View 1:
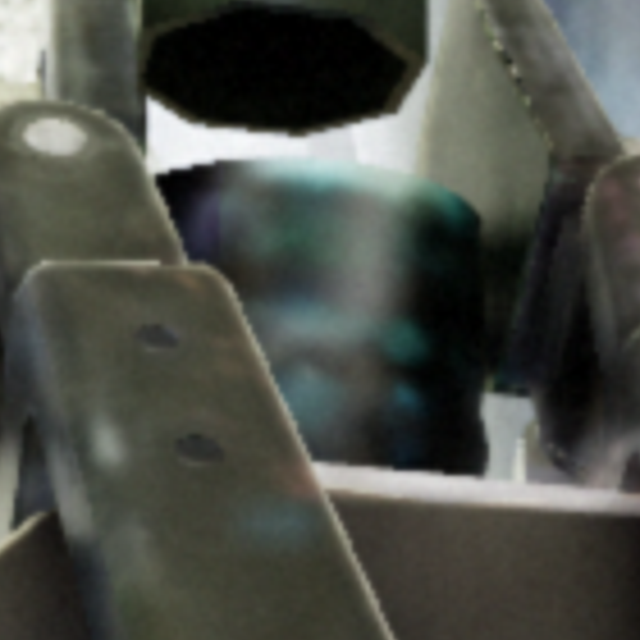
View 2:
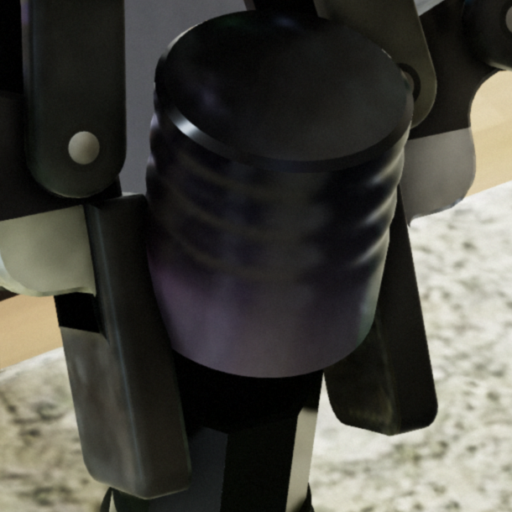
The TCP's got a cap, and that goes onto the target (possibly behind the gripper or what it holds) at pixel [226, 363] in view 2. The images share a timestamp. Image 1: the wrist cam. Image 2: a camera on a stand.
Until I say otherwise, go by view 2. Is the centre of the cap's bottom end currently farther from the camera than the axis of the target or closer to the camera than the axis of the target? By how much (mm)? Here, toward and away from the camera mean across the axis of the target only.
closer, 1 mm
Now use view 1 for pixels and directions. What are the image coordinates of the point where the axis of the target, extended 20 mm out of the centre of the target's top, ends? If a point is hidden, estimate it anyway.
(264, 294)
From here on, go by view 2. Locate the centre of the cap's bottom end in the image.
(255, 293)
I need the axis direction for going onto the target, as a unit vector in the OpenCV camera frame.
[-0.14, 0.69, 0.71]
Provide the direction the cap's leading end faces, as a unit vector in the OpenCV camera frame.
[-0.16, 0.68, 0.71]
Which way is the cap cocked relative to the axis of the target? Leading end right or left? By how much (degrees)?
left, 1 degree
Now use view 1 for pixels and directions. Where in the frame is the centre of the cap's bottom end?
(289, 230)
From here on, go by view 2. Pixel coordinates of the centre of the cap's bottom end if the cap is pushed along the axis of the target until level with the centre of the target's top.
(247, 369)
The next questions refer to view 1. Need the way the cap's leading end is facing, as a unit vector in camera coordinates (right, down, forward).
[0.08, -0.92, 0.39]
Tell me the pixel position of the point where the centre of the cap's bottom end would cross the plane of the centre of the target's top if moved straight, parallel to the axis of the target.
(294, 85)
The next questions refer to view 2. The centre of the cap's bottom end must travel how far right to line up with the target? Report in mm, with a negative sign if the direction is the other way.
-3
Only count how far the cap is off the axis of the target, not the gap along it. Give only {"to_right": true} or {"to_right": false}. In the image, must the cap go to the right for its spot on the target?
{"to_right": false}
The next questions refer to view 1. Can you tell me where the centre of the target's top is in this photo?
(273, 73)
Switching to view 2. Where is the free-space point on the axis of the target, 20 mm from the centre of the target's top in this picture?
(237, 249)
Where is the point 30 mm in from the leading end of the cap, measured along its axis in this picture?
(281, 108)
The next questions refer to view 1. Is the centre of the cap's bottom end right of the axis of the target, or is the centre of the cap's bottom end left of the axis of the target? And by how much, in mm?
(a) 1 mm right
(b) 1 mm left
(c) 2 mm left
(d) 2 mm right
d
